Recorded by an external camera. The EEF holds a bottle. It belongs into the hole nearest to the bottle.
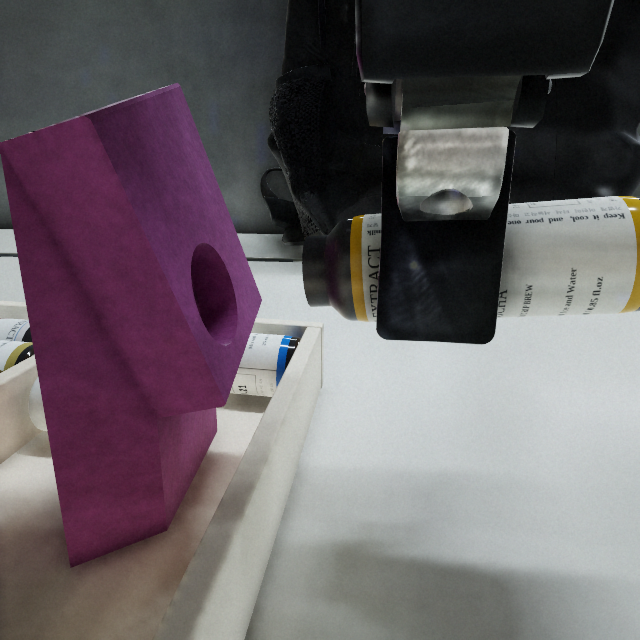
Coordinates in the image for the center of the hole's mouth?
[216, 294]
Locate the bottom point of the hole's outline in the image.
[228, 344]
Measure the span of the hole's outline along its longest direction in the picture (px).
105 px
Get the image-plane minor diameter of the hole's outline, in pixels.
40 px
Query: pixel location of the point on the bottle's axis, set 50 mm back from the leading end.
[544, 258]
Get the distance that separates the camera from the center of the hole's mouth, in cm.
12.2 cm
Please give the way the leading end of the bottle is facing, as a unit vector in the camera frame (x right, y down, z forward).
[-0.98, 0.04, 0.19]
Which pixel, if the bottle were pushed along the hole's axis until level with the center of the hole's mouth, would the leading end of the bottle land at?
[216, 293]
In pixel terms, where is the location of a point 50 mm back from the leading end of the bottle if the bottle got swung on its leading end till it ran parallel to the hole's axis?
[539, 219]
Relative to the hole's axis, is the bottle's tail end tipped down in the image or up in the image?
Down
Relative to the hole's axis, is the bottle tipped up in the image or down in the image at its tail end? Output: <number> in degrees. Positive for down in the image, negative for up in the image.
9
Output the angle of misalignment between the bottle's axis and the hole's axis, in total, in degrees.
9°
